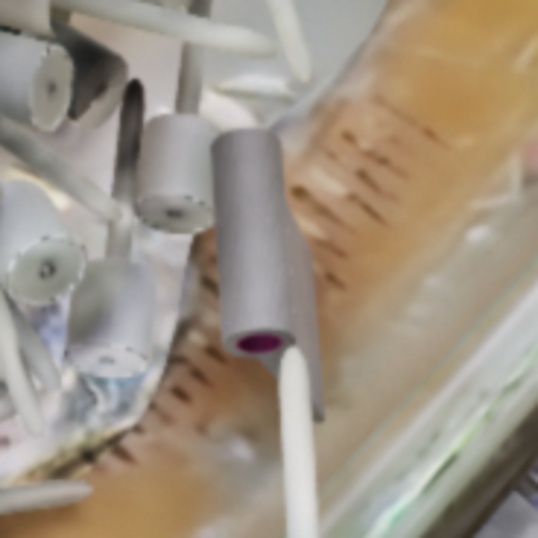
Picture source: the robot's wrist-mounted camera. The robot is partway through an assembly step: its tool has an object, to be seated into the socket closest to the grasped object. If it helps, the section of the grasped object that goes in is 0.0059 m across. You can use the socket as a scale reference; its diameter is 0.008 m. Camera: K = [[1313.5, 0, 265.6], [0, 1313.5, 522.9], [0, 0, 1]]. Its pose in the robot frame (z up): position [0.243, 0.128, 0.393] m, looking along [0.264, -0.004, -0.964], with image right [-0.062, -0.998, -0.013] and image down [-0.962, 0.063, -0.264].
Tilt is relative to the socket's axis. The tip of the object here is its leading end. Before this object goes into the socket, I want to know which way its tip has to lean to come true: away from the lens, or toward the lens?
Toward the lens

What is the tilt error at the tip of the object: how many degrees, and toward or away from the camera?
4.5° away from the camera

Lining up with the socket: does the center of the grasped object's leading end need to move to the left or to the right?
Left

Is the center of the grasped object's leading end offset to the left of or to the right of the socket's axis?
Right

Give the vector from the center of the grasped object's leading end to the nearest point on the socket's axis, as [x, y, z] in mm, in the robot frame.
[0.0, 6.3, -3.2]

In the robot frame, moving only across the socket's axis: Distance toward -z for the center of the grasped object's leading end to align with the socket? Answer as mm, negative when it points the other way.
3.2

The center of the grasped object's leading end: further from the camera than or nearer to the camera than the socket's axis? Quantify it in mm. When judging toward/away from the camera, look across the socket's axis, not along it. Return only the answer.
3.1 mm nearer

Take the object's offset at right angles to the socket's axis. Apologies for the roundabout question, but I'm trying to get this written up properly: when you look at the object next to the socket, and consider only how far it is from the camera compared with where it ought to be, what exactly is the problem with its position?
It's too close to the camera

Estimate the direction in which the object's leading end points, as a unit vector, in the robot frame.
[1.00, -0.02, -0.08]

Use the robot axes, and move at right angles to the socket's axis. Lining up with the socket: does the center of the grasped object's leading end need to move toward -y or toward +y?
+y

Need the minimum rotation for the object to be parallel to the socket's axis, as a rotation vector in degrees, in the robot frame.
[0, -4, 1]

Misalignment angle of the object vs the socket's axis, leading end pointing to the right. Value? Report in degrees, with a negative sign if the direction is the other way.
0.8
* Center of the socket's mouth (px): (259, 343)
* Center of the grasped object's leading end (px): (292, 347)
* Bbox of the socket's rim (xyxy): [238, 335, 279, 351]
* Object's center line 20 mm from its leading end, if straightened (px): (299, 446)
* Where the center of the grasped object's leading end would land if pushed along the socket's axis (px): (291, 334)
